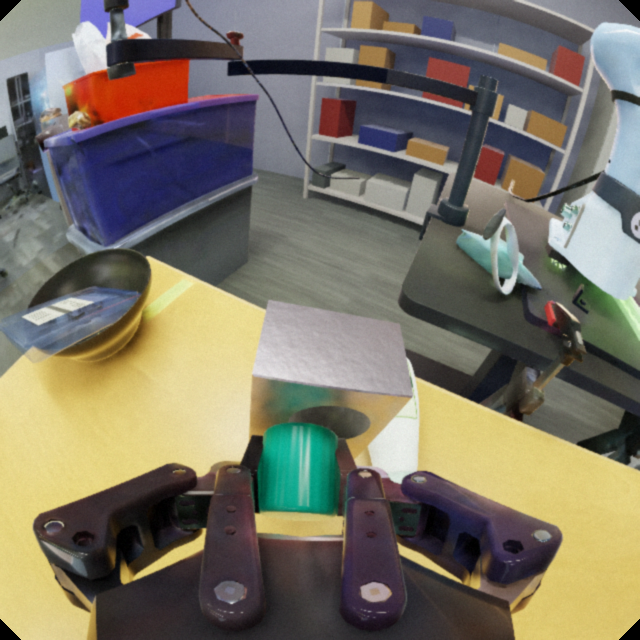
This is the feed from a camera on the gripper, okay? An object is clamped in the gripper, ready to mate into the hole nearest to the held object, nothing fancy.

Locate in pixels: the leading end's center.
[300, 436]

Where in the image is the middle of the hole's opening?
[329, 425]

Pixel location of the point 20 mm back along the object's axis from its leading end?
[298, 477]

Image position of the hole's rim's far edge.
[327, 440]

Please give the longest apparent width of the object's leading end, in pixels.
74

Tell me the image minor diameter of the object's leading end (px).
28

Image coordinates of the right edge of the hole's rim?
[370, 426]

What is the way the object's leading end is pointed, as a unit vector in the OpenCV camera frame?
[0.02, -0.71, 0.70]

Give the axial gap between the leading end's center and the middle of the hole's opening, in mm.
3

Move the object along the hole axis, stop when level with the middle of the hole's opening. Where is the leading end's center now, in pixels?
[301, 430]

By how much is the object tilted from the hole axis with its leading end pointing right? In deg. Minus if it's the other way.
-0.7

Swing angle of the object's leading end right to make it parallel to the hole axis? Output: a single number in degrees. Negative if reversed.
+0.7

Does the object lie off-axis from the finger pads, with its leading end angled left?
No

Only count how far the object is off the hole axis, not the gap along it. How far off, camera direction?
7 mm too far from the camera.

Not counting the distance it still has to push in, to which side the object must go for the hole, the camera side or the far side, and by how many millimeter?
To the camera side, 7 mm.
